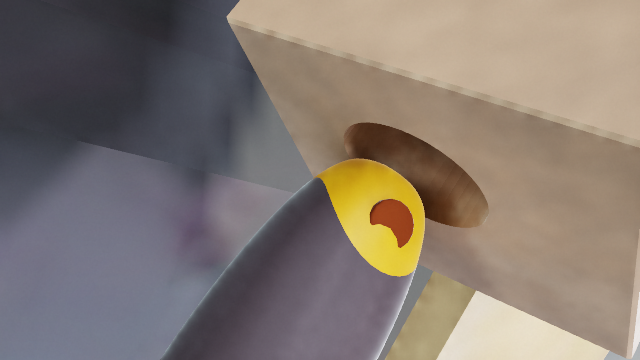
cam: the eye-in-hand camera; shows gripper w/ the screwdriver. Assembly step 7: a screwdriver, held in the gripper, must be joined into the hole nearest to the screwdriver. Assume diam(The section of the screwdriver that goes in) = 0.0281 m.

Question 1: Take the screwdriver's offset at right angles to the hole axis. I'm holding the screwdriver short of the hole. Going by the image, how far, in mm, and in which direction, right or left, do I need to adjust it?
3 mm, right

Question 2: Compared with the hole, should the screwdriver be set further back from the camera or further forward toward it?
Further forward

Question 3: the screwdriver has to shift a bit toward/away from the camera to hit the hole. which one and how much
toward, 5 mm

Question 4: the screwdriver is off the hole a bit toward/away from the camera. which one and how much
away, 5 mm
